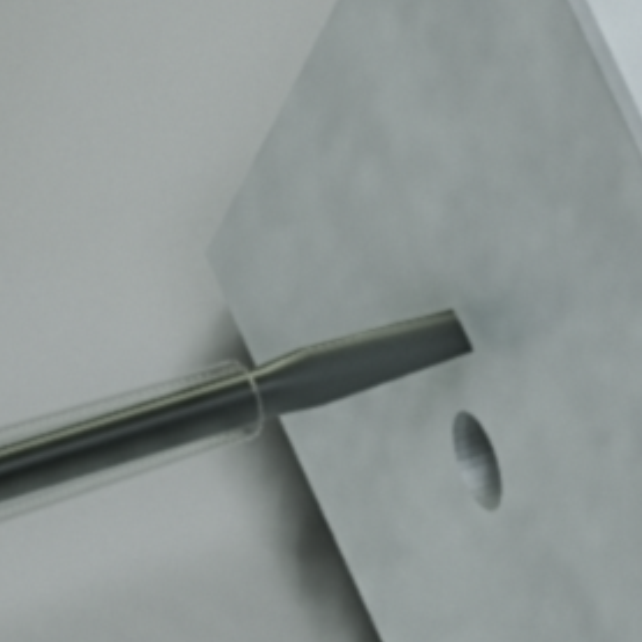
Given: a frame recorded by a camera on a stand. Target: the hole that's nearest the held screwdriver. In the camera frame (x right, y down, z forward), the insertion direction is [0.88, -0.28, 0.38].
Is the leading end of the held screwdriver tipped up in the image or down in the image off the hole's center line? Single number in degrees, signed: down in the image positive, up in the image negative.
0

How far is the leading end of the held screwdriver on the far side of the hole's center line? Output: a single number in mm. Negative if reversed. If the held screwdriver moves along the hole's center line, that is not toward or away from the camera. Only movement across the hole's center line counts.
-5.5

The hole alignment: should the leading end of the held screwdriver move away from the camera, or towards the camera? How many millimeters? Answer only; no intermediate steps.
Away, 5.5 mm

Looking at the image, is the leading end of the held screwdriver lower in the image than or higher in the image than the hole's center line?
Higher

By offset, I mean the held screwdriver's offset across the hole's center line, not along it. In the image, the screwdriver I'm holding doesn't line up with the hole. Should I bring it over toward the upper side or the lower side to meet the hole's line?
lower

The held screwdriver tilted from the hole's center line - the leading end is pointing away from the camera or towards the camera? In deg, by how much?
Away, 2°

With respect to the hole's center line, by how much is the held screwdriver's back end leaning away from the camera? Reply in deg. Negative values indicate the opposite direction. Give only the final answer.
-2
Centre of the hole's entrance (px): x=477, y=461
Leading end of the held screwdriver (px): x=462, y=330
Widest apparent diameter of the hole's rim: 105 px
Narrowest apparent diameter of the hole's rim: 39 px
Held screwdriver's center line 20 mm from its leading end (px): x=140, y=431
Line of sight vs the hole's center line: 68°
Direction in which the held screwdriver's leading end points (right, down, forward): [0.87, -0.28, 0.40]
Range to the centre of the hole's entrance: 60.6 cm

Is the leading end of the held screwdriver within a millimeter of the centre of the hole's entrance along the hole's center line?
Yes
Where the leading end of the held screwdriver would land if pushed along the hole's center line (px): x=472, y=326
